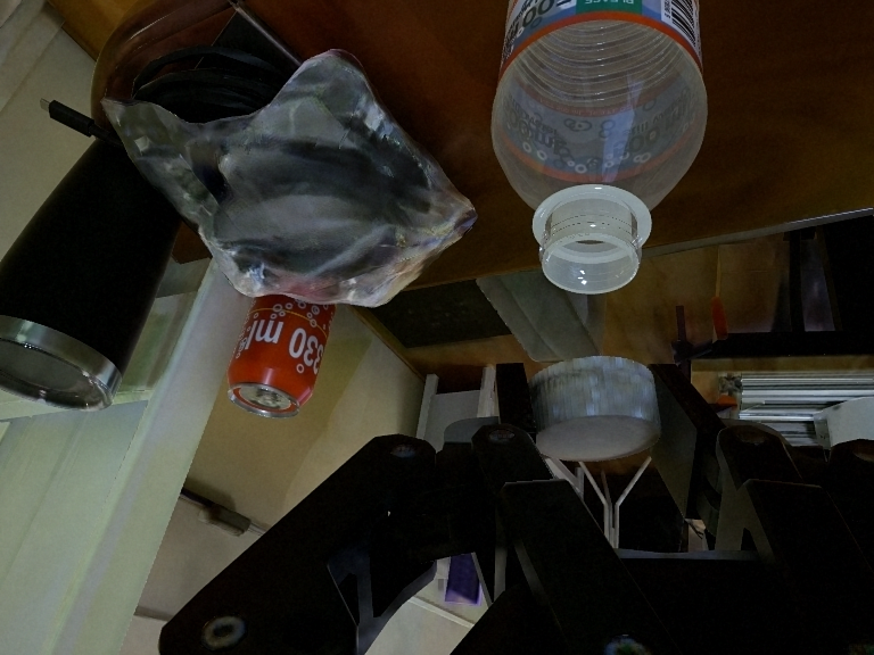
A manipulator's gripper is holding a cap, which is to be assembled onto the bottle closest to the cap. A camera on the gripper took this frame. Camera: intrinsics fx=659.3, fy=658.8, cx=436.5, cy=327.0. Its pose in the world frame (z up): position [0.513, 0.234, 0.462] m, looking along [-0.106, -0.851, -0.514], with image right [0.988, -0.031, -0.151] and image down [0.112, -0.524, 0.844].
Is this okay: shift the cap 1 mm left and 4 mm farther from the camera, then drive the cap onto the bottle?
No. That move goes the wrong way. Tilt the cap's rear end 9° left, pivoting on its leading end. Shift the cap 1 mm left and 4 mm closer to the camera. Then slide it straight on.
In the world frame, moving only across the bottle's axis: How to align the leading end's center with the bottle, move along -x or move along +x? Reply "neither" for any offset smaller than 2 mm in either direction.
neither
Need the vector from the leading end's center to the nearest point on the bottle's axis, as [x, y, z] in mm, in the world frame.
[-1.5, 3.7, 0.0]
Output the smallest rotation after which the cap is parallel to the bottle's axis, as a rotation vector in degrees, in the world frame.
[0, -9, 0]
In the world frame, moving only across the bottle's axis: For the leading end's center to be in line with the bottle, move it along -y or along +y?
+y
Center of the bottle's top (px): (589, 267)
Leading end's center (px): (588, 384)
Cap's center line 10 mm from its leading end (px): (593, 422)
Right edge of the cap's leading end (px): (652, 379)
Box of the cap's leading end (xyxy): [526, 354, 653, 410]
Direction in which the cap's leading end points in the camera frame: [0.00, -0.85, 0.52]
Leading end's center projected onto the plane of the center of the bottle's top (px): (592, 276)
